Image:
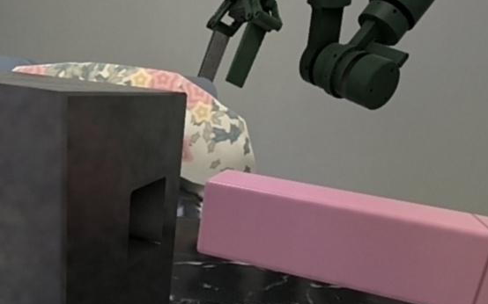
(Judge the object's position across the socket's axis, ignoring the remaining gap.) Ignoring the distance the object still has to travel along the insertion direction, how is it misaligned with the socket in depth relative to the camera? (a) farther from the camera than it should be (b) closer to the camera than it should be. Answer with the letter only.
b
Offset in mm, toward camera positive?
1.0 mm
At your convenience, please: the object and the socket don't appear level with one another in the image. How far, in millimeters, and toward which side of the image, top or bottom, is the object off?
Toward the top, 4.7 mm
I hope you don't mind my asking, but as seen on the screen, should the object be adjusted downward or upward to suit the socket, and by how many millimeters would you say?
Downward, 4.7 mm
